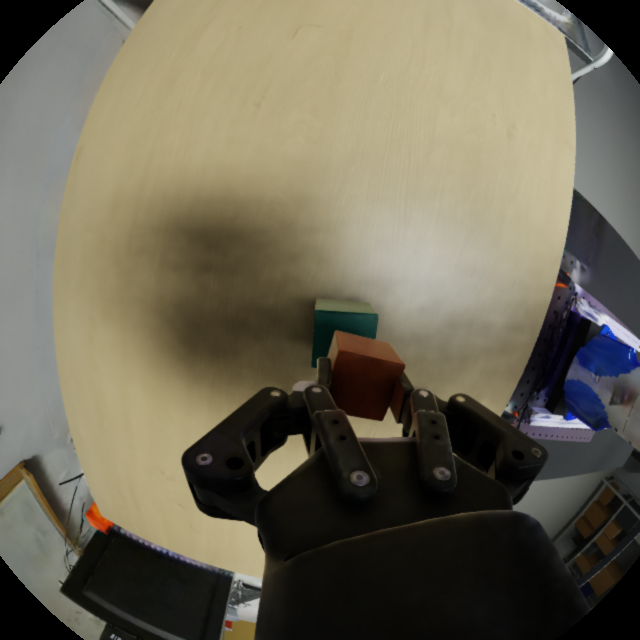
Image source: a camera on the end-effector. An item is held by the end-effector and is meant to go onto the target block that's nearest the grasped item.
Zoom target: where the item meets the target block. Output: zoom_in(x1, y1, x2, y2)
zoom_in(270, 270, 420, 420)
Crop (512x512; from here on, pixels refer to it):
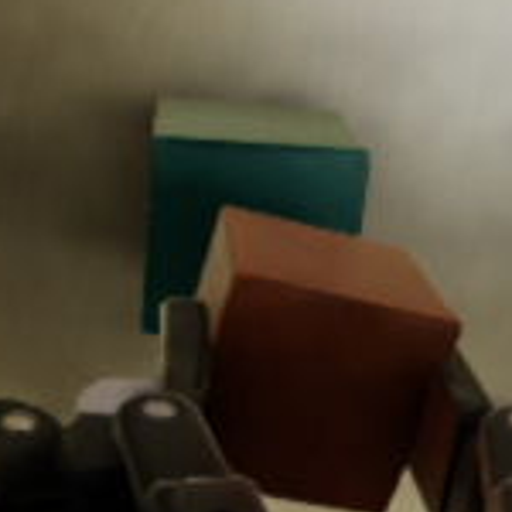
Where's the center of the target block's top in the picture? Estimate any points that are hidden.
(253, 246)
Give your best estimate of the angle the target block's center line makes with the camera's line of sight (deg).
20
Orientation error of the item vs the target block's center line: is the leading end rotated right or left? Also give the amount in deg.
0 deg
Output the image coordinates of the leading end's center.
(289, 315)
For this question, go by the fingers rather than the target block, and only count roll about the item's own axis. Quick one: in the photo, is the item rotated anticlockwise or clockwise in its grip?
It's rotated clockwise in its grip.
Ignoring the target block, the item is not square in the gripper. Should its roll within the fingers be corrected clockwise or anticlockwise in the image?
Anticlockwise
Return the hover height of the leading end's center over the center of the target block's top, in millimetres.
32.9
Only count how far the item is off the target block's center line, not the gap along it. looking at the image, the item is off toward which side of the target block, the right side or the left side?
the right side
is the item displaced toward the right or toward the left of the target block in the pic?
toward the right
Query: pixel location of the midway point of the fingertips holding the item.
(298, 352)
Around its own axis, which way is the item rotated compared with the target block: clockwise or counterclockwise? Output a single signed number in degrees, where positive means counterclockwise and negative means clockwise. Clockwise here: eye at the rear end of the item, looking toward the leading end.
-11
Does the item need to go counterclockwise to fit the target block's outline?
Yes
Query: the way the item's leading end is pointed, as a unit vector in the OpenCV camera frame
[0.00, -0.24, 0.97]
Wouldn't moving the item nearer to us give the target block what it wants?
Yes
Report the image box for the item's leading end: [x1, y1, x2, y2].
[170, 201, 410, 417]
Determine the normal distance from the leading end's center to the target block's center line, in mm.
5.9
